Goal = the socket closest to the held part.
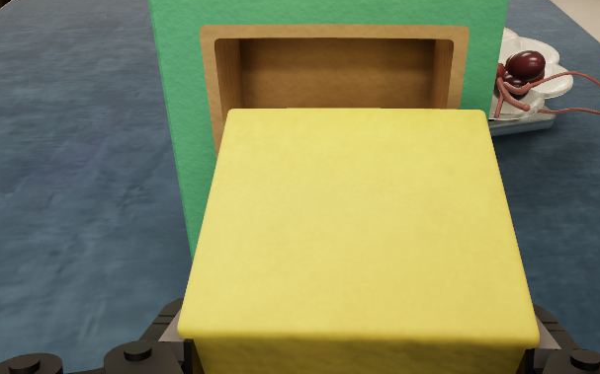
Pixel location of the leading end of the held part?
(352, 197)

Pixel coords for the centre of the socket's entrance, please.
(332, 144)

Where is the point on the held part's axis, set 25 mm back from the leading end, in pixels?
(352, 260)

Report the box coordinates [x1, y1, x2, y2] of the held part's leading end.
[228, 104, 485, 269]

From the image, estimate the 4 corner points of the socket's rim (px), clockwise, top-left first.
(213, 36), (455, 38), (431, 233), (234, 228)

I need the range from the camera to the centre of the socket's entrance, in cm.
19.3 cm

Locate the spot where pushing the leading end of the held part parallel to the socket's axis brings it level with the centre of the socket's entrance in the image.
(352, 170)

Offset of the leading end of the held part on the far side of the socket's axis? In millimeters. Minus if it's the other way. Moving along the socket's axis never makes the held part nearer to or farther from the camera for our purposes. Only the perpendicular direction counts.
9.8

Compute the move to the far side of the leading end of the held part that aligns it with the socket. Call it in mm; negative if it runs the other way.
-9.8

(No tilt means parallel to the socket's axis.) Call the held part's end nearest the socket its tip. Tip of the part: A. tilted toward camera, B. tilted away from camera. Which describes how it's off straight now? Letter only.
A

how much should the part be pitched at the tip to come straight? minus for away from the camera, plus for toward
-10°

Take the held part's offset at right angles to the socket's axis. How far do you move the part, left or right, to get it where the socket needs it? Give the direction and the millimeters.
7.1 mm left

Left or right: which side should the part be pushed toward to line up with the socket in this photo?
left

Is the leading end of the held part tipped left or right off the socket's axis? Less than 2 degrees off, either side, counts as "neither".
neither

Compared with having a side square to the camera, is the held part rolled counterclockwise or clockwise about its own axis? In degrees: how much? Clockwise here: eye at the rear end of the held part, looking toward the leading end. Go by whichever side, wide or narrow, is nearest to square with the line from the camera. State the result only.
1 degree clockwise
